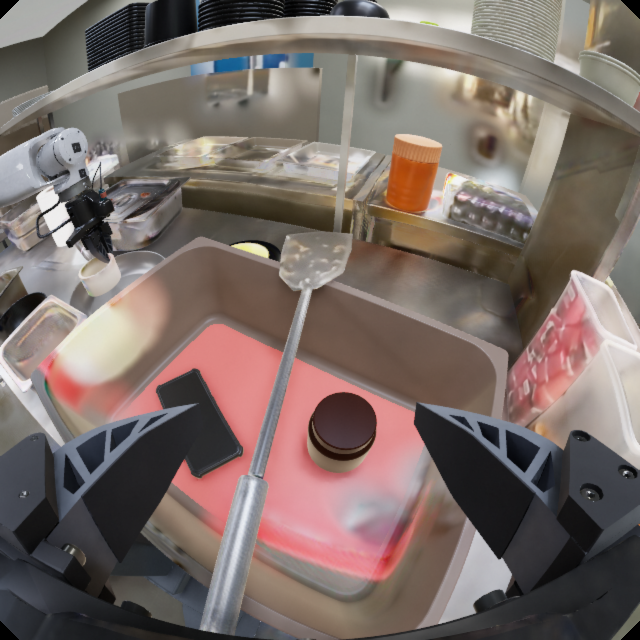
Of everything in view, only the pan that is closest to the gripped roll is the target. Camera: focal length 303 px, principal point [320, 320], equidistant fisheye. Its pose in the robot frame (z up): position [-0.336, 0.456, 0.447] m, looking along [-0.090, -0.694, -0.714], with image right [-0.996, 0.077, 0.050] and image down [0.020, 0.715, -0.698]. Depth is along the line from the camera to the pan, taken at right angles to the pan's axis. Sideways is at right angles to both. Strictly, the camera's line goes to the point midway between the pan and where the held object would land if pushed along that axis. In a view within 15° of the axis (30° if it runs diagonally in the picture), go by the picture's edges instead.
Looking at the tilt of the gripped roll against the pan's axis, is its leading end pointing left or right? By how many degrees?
2 deg right
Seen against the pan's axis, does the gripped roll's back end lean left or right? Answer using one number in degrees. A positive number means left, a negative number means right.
2
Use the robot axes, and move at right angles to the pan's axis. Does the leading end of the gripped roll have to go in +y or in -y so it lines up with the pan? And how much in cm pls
Unclear from this view: somewhere between 0.90 cm -y and 0.40 cm +y. I'd look again from closer, or from another side.
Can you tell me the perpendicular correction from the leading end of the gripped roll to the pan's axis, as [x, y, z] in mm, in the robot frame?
[-32.0, -3.0, 0.0]
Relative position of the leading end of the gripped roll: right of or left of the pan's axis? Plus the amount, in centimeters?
Unclear from this view: somewhere between 3.20 cm left and 2.20 cm left. A closer look or another angle would help.
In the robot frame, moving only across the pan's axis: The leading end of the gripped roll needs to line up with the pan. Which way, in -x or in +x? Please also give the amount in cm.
Hard to tell from this view: somewhere between 4.10 cm -x and 2.90 cm -x. A closer look or another angle would help.
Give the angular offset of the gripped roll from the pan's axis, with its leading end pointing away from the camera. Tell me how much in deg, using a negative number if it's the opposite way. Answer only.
-3
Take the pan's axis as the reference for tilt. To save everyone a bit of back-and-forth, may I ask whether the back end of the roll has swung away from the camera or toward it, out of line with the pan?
Away
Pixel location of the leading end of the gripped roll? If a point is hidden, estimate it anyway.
[104, 283]
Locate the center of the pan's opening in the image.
[116, 283]
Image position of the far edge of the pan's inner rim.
[106, 261]
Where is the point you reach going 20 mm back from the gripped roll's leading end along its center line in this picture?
[100, 275]
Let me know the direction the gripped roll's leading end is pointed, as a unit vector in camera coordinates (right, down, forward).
[0.01, 0.71, 0.71]
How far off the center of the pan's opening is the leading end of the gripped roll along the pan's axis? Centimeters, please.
Hard to tell at this size: probably 0.00 to 5.30 cm. A closer look would settle it.
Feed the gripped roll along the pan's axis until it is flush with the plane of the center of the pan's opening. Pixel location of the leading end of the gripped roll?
[104, 284]
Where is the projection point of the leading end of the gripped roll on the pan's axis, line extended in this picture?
[115, 281]
